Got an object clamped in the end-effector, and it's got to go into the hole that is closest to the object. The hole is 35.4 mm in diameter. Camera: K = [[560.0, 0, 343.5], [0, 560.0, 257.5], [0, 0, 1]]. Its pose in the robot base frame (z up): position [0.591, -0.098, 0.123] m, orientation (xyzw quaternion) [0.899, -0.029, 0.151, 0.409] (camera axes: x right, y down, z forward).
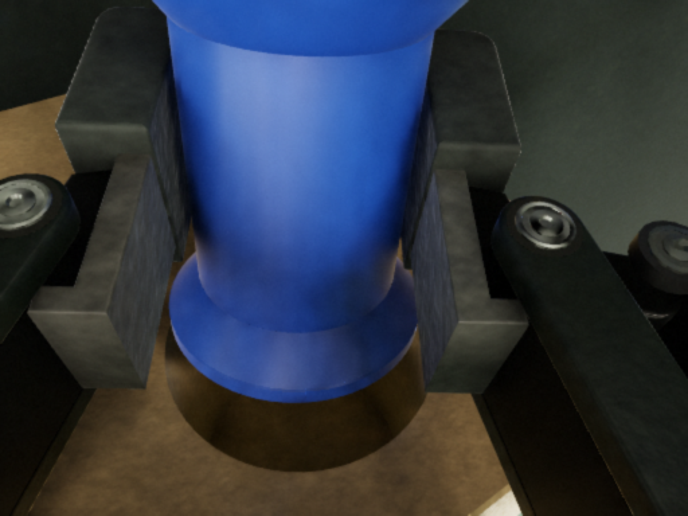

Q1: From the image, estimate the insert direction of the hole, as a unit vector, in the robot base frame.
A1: [0.02, -1.00, 0.00]
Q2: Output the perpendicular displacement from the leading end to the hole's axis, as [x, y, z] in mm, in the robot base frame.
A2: [-0.1, 0.0, 3.5]
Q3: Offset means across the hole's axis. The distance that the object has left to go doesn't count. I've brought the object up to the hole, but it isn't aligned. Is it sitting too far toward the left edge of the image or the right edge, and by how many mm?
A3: The left edge, 1 mm
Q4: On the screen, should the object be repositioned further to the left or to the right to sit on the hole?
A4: It should be repositioned further to the right.
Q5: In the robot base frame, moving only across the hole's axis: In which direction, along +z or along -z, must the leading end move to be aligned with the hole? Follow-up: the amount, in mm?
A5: +z, 3 mm
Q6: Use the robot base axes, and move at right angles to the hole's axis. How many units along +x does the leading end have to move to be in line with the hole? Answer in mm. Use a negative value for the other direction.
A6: 0
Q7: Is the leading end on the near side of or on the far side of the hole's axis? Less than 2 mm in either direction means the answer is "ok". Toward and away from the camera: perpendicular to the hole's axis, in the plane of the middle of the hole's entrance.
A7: Far side
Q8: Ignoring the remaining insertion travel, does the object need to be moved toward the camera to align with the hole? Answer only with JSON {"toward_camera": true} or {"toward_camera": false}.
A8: {"toward_camera": true}
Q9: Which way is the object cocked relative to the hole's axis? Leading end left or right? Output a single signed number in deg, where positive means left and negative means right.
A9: 1
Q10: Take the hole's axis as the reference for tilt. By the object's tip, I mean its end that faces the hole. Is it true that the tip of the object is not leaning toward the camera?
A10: No
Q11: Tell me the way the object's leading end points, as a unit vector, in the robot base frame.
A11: [-0.05, -0.99, 0.15]
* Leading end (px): (296, 303)
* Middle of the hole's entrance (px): (302, 338)
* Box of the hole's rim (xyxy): [165, 241, 435, 471]
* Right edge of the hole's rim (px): (433, 336)
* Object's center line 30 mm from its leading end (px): (301, 83)
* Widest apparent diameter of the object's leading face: 246 px
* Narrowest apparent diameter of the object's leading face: 173 px
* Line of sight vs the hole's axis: 33°
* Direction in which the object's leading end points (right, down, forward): [-0.07, 0.77, 0.63]
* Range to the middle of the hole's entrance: 7.5 cm
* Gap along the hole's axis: 3 mm
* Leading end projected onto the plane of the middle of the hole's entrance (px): (296, 317)
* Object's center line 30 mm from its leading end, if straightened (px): (294, 107)
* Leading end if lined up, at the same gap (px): (302, 324)
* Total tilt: 9°
